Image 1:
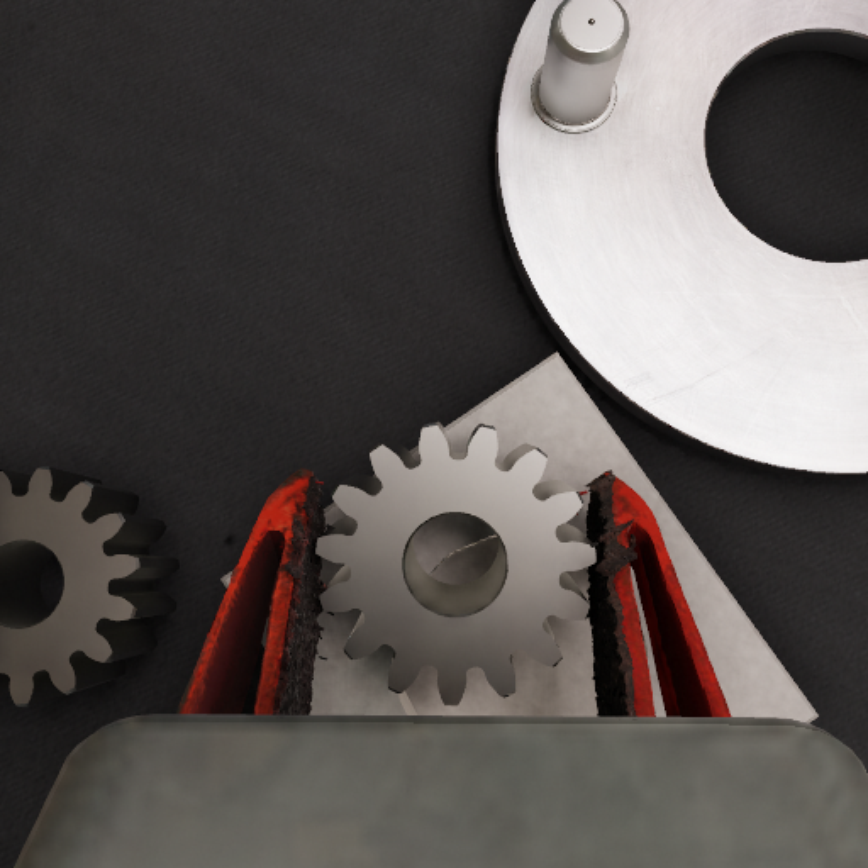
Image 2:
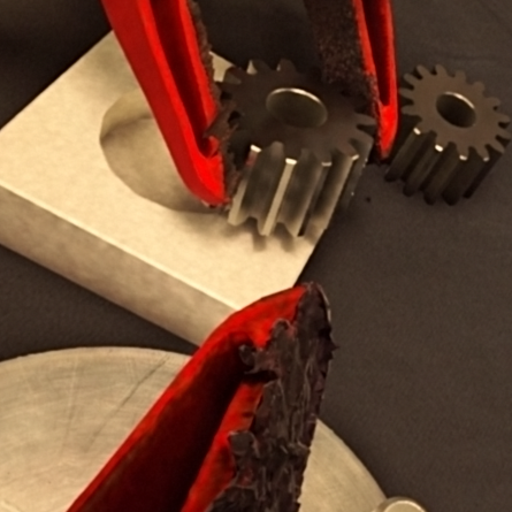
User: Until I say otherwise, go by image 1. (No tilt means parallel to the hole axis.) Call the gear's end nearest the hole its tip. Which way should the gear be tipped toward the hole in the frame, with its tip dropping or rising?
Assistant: dropping
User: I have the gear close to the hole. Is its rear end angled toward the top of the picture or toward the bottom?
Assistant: Bottom
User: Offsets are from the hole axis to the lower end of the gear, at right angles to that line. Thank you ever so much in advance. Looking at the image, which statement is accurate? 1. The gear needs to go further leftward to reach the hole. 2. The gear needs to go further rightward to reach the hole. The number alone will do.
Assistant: 2
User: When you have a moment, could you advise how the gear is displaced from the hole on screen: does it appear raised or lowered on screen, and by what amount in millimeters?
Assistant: Raised, 20.8 mm
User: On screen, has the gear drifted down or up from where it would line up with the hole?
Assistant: Up
